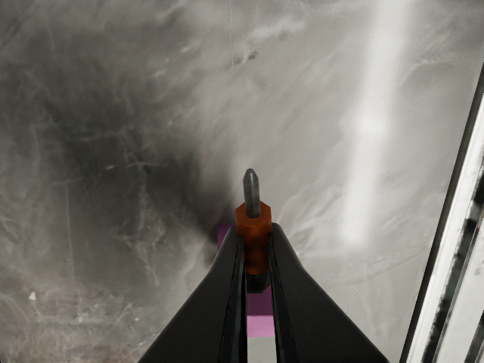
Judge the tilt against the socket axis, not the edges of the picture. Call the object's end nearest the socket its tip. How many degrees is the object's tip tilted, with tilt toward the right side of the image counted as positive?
9°

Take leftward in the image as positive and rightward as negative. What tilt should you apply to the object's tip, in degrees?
9°

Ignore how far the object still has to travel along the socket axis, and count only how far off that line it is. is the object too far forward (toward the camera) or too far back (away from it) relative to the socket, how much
too far forward, 2 mm

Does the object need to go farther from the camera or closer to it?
Farther from the camera, by 2 mm.

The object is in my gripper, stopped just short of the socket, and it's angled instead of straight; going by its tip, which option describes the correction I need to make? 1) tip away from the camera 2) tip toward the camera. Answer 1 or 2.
1

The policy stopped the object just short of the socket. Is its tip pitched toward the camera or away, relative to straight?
Its tip is pitched toward the camera.

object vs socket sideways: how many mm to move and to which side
1 mm, left
